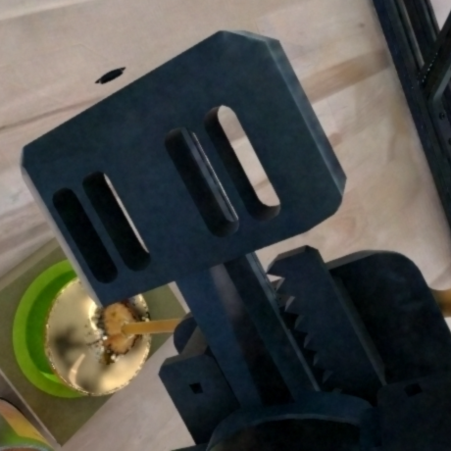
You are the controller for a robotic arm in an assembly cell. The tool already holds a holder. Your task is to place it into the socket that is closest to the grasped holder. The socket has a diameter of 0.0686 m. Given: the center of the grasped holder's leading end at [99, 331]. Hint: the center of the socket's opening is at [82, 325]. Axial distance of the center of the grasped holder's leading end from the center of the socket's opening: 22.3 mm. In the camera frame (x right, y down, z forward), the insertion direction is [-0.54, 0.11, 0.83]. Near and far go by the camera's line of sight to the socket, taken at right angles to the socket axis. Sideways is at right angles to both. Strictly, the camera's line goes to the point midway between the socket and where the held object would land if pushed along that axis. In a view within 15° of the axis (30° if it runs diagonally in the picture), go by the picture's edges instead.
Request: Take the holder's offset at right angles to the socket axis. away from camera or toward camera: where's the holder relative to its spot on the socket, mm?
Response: away from camera, 1.5 mm
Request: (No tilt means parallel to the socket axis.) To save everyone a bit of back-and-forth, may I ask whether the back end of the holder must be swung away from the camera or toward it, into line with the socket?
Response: Toward
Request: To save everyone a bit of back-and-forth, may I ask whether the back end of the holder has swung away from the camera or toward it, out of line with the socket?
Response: Away
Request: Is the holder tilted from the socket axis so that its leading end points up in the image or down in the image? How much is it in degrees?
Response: Down, 12°
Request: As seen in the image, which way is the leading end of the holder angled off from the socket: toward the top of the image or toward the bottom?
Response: bottom
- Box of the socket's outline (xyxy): [25, 268, 133, 385]
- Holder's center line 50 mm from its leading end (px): [148, 327]
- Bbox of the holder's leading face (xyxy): [43, 272, 147, 395]
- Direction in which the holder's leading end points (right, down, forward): [-0.63, 0.27, 0.73]
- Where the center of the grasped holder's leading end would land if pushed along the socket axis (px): [84, 325]
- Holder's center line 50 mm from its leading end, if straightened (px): [138, 346]
